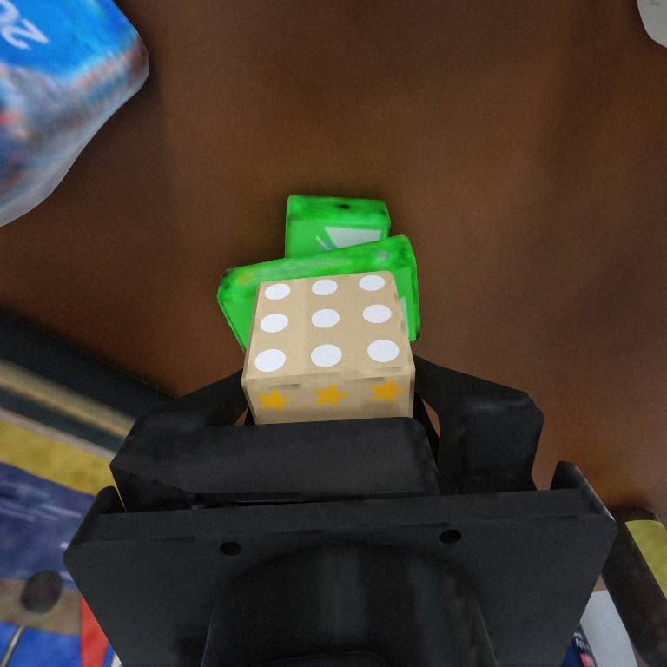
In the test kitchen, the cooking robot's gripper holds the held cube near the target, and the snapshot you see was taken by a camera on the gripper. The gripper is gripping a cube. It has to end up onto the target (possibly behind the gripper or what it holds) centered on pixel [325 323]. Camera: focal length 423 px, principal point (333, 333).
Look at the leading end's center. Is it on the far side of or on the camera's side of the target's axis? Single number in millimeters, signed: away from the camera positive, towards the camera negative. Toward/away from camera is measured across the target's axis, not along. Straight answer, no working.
-4
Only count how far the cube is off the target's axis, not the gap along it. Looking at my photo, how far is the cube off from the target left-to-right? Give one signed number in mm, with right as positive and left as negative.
+2 mm
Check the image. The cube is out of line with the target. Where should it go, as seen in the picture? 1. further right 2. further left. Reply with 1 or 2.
2
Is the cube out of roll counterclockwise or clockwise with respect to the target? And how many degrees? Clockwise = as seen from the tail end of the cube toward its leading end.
6° clockwise
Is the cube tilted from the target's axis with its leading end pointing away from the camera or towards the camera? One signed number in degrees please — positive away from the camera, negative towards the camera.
0
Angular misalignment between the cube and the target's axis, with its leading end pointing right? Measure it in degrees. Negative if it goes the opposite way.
1
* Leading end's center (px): (330, 324)
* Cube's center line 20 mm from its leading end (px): (332, 357)
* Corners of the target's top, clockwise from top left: (217, 300), (414, 262), (420, 343), (253, 372)
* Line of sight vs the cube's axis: 42°
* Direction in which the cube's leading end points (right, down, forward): [-0.03, -0.68, 0.73]
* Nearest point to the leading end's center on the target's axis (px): (325, 330)
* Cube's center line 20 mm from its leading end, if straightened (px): (332, 357)
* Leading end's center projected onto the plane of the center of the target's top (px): (330, 317)
